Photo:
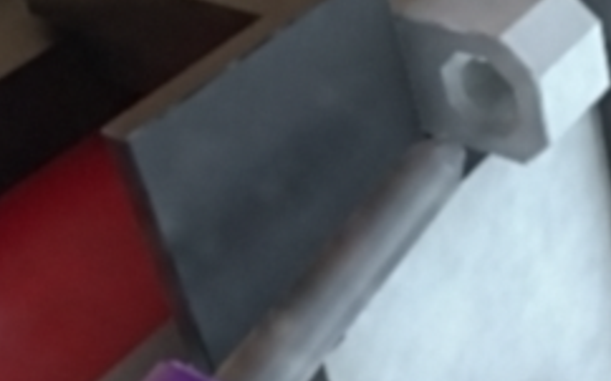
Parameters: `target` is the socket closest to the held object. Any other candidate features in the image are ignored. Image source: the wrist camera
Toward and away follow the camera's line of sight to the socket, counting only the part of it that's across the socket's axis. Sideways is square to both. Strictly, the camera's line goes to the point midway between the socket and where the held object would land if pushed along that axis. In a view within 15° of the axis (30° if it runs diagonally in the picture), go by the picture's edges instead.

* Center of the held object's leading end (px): (453, 143)
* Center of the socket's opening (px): (481, 95)
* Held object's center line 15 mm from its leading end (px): (365, 251)
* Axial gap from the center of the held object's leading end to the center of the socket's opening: 7.1 mm
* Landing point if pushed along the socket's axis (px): (495, 105)
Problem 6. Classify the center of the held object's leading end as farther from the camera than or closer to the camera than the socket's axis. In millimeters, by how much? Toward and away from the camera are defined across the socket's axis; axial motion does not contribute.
0.7 mm closer
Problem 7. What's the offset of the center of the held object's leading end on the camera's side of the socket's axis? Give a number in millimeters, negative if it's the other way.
0.7
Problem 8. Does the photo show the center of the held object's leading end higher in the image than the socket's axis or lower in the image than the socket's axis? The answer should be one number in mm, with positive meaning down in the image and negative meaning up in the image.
1.7
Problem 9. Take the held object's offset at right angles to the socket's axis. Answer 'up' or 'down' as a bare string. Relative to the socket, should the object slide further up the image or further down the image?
up
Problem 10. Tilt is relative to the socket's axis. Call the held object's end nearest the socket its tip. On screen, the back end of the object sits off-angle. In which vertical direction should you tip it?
Up
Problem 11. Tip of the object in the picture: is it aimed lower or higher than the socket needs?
higher
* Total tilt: 6.7°
